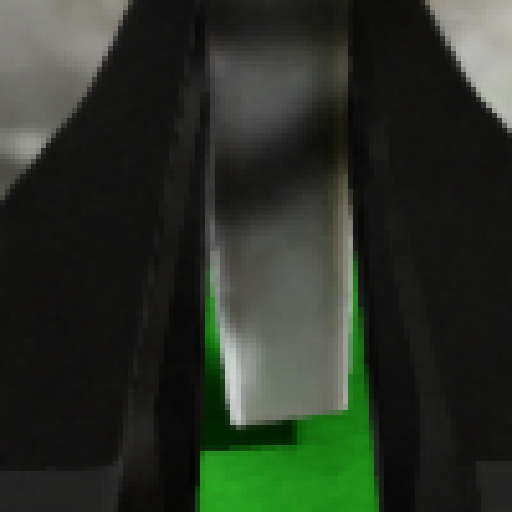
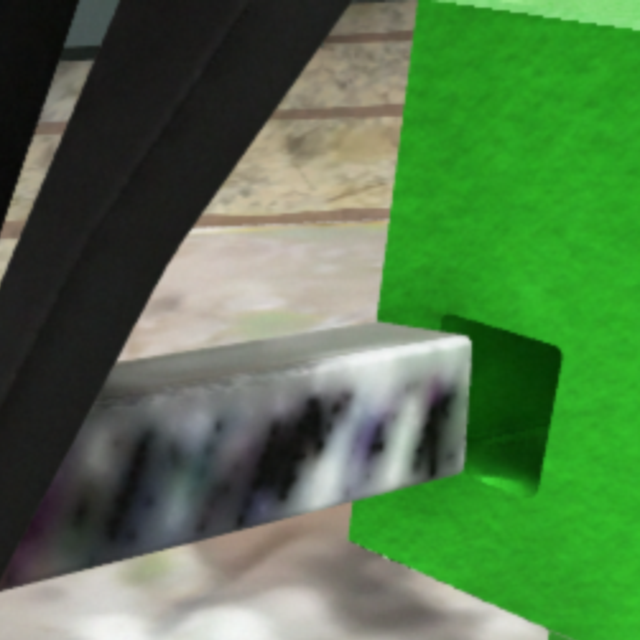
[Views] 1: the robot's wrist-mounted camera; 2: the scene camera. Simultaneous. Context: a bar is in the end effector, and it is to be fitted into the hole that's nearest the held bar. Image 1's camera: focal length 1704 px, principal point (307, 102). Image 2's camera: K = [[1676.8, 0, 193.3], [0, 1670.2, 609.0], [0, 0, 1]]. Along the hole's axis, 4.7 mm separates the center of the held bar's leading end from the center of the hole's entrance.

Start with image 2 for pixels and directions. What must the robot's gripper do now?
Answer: Turn the bar 7 degrees clockwise, as seen from its rear end. Shift the bar 2.6 mm toward the bottom of the picture and 5.2 mm nearer to the camera. Then push it straight in.
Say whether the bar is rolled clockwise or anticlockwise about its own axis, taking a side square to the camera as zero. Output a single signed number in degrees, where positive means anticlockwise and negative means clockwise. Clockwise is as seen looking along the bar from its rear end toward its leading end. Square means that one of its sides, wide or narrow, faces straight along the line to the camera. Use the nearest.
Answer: -18
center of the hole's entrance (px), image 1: (237, 388)
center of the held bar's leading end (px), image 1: (281, 369)
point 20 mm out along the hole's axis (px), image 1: (231, 309)
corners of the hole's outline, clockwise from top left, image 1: (172, 333), (298, 326), (306, 445), (173, 452)
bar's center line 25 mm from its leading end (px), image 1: (276, 262)
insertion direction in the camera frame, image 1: [0.01, 0.61, 0.79]
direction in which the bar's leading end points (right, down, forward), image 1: [0.01, 0.62, 0.79]
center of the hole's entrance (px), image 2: (489, 405)
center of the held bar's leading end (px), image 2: (421, 395)
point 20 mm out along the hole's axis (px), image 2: (365, 431)
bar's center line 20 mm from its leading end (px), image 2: (294, 423)
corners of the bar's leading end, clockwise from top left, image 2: (373, 318), (478, 335), (470, 474), (369, 451)
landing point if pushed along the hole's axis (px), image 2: (449, 390)
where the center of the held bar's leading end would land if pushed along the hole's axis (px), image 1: (282, 387)
